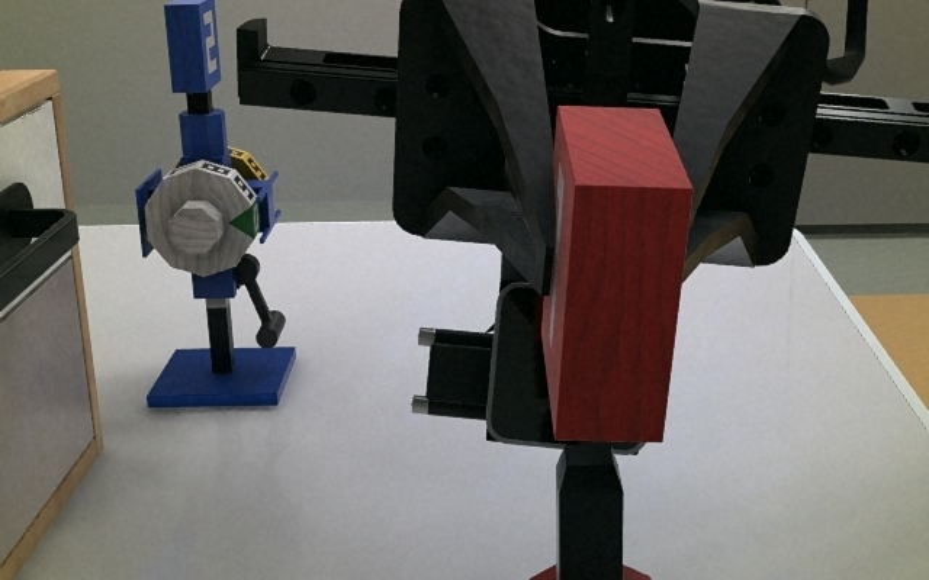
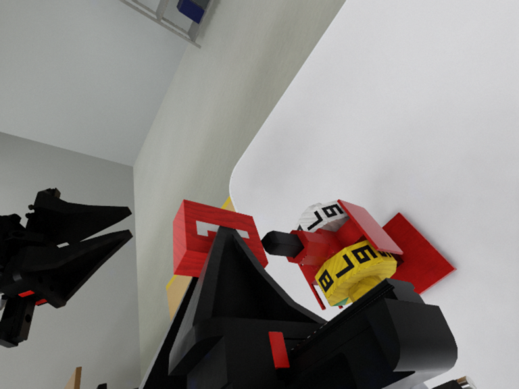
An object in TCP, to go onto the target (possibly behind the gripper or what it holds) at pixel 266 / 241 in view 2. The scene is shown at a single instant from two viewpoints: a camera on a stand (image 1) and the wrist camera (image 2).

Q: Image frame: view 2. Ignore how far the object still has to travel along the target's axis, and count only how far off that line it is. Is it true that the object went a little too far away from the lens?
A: No
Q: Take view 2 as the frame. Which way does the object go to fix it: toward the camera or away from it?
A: Away from the camera, 2.1 mm.
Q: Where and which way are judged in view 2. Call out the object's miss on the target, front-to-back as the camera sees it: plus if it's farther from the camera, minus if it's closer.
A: -2.1 mm
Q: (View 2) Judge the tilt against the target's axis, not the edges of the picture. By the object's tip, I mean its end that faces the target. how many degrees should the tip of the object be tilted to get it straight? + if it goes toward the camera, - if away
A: -8°
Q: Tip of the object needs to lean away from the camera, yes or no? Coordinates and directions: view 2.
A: Yes
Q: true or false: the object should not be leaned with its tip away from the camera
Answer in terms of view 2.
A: false
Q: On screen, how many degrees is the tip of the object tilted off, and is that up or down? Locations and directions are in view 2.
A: 3°, down
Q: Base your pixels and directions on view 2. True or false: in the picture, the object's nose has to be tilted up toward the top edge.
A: True
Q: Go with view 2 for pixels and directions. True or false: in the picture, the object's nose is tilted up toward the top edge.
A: False
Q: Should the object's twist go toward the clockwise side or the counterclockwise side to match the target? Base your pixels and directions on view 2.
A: clockwise
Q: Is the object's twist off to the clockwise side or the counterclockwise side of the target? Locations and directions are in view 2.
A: counterclockwise
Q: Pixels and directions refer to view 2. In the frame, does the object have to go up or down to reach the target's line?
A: It has to go up in the frame.
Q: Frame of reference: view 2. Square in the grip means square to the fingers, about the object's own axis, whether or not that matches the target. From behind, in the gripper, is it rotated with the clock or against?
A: against
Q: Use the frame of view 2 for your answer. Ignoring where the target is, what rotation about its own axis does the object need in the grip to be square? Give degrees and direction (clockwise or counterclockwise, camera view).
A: 5° clockwise
